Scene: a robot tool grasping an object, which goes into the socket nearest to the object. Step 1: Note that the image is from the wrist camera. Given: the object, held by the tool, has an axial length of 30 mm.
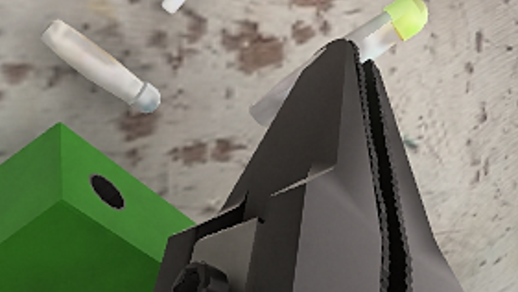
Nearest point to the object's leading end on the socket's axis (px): [243, 94]
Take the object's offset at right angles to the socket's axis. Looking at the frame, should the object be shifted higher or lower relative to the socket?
Higher
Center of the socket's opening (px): [107, 191]
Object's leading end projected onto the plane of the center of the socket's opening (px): [116, 218]
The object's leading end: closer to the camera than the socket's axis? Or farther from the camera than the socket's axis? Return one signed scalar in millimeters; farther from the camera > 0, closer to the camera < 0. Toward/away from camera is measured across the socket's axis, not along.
-2.8
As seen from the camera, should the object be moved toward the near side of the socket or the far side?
far
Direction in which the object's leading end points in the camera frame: [-0.82, 0.57, 0.10]
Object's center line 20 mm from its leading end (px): [366, 42]
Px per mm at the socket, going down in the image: 6.4
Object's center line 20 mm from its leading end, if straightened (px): [365, 41]
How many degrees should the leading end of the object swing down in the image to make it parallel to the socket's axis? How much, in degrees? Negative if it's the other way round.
1
